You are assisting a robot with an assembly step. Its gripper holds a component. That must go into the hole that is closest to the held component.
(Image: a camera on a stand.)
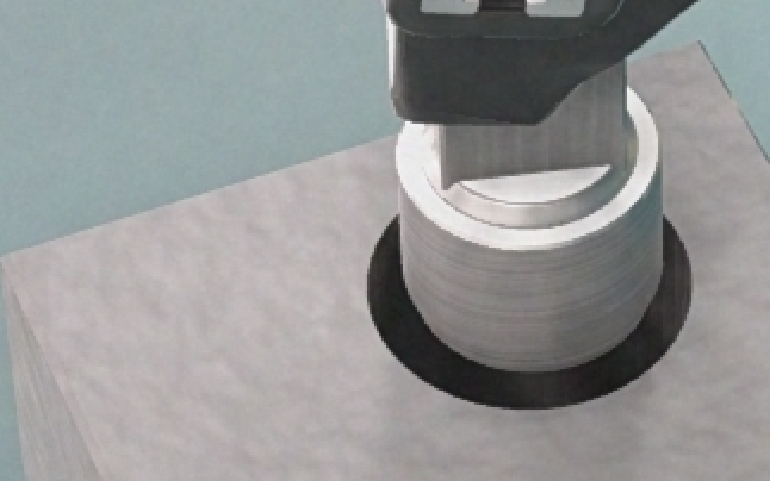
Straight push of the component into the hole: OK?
Yes. It's lined up and straight, so slide it straight in.
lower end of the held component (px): (533, 284)
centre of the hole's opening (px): (529, 283)
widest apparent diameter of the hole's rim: 326 px
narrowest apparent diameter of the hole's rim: 247 px
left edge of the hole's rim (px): (365, 286)
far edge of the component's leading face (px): (532, 192)
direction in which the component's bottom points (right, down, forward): [0.04, 0.65, 0.76]
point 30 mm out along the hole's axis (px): (525, 37)
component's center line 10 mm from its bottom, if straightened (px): (532, 204)
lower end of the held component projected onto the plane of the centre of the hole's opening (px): (533, 286)
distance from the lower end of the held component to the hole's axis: 0.4 mm
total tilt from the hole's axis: 1 deg
